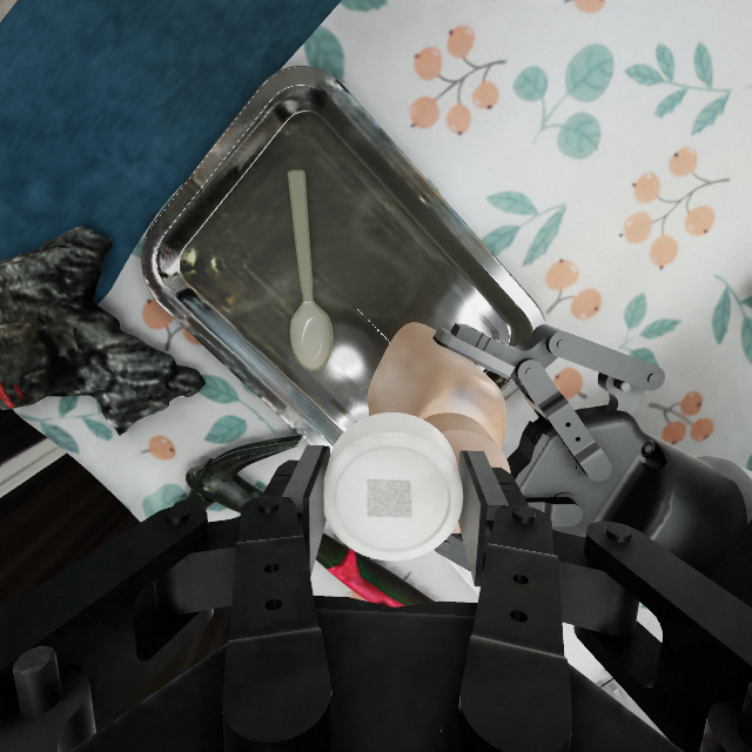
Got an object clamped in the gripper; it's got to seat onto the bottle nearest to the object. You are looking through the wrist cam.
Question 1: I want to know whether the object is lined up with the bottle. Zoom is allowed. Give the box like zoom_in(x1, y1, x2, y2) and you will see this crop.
zoom_in(180, 270, 600, 690)
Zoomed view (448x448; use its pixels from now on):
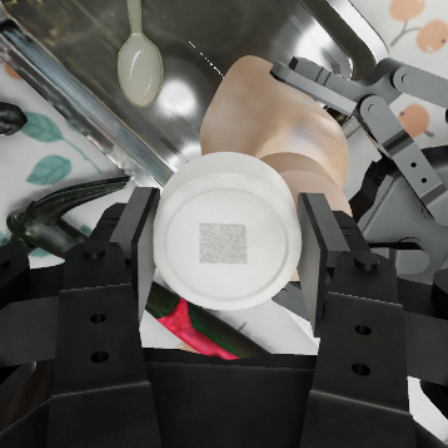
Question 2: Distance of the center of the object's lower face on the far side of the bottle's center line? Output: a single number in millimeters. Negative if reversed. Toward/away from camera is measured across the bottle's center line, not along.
-10.8
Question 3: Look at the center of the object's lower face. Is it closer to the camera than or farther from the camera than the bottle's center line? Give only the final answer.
Closer
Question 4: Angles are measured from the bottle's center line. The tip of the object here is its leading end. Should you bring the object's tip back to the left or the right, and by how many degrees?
The left, 4°
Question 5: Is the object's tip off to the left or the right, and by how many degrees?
The right, 4°
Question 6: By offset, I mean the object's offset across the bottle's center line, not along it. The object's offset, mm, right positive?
-18.7 mm
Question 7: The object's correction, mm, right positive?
18.7 mm
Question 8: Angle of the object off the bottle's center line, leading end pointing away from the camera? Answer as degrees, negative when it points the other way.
0
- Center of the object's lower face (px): (226, 216)
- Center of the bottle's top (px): (293, 227)
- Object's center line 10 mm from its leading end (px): (226, 232)
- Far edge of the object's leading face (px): (244, 276)
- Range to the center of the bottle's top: 17.2 cm
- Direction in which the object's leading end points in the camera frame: [0.03, -0.25, 0.97]
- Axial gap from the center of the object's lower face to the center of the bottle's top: 2.9 mm
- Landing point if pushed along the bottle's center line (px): (225, 212)
